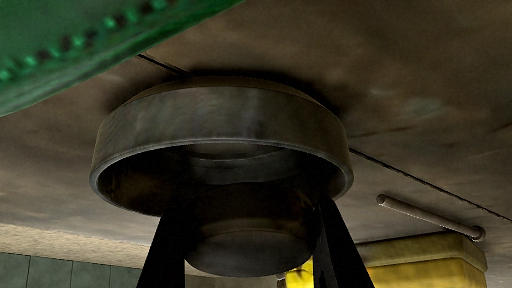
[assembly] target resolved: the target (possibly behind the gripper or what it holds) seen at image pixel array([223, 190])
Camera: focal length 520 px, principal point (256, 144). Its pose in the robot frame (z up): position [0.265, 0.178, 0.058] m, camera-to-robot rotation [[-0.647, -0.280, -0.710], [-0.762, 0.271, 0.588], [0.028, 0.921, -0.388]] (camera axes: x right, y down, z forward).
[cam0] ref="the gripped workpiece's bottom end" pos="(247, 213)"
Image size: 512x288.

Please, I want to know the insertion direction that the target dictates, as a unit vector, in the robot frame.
[0.00, 0.00, -1.00]
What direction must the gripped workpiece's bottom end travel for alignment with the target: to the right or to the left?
left
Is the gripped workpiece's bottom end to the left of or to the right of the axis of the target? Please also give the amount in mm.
5.7 mm right
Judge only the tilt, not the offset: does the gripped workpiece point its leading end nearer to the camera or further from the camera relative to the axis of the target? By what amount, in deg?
11 deg further
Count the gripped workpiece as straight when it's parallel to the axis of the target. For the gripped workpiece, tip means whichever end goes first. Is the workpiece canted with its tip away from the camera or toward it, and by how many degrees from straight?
Tip away from the camera, 11°
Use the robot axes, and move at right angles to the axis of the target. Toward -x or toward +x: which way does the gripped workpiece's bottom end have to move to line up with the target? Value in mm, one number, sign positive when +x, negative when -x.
4.3
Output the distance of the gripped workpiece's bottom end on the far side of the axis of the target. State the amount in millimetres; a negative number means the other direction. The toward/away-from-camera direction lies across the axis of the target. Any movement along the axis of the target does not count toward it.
0.7
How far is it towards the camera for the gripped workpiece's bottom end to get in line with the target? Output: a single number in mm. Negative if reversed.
0.7
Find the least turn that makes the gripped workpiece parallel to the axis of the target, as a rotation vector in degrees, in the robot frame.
[-8, -8, 0]
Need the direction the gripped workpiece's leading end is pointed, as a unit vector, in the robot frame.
[-0.14, 0.13, -0.98]
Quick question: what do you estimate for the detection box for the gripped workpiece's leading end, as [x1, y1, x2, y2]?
[181, 180, 313, 239]
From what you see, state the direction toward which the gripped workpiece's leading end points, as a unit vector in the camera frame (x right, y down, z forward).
[-0.04, -0.83, 0.55]
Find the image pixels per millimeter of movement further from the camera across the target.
1.3
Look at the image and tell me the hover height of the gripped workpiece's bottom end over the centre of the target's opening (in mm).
5.6
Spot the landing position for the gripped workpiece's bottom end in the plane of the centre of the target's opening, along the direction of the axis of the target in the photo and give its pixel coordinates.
(247, 191)
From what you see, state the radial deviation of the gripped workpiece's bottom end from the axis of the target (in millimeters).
5.7
